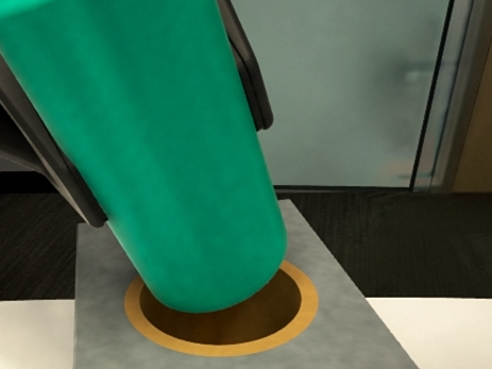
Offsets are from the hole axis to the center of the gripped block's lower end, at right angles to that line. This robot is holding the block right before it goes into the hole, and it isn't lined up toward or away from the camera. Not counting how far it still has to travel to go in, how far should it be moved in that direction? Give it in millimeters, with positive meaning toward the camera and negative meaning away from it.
+2.7 mm

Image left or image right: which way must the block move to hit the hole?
Image right

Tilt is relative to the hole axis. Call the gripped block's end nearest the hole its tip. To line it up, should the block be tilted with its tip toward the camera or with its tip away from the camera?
Tilt it 16.2° with its tip toward the camera.

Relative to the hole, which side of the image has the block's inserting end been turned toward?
Right

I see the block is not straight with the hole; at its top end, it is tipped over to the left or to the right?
It is tipped to the left.
